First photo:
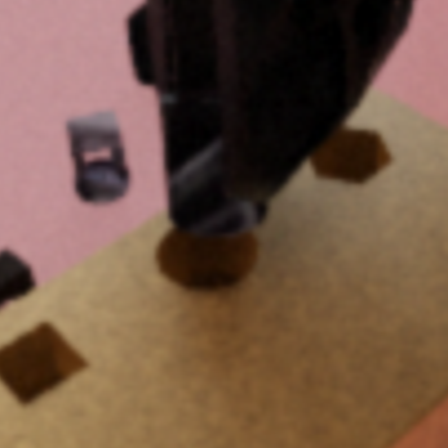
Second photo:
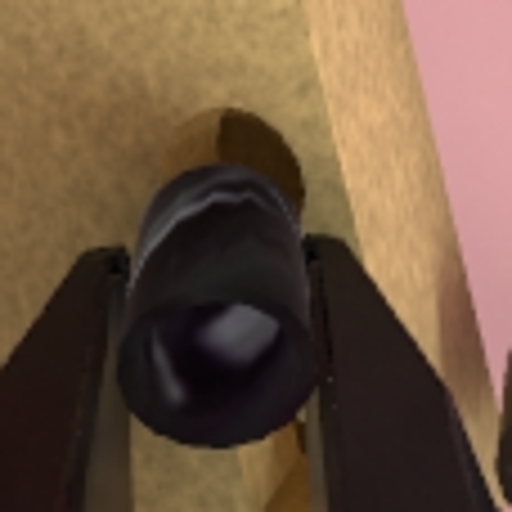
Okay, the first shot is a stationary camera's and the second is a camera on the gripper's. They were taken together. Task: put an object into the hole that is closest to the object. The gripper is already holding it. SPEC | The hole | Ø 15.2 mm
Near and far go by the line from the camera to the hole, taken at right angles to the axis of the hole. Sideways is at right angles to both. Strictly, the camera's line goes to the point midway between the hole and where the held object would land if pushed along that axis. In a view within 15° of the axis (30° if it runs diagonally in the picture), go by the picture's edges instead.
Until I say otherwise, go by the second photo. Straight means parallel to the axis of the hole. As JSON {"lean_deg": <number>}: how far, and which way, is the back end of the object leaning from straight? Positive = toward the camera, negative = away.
{"lean_deg": 13}
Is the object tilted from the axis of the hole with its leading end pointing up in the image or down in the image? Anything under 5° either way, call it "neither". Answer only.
Up
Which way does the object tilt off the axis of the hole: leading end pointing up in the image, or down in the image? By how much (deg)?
25° up
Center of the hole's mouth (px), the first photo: x=207, y=251
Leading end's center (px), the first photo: x=219, y=232
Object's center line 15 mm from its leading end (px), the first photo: x=212, y=129
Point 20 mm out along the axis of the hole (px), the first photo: x=198, y=144
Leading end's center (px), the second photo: x=220, y=218
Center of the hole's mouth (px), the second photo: x=230, y=185
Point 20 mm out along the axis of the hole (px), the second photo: x=113, y=267
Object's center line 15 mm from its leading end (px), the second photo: x=218, y=325
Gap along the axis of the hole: 3 mm
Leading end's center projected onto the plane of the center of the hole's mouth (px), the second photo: x=233, y=208
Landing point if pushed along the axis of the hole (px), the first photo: x=220, y=245
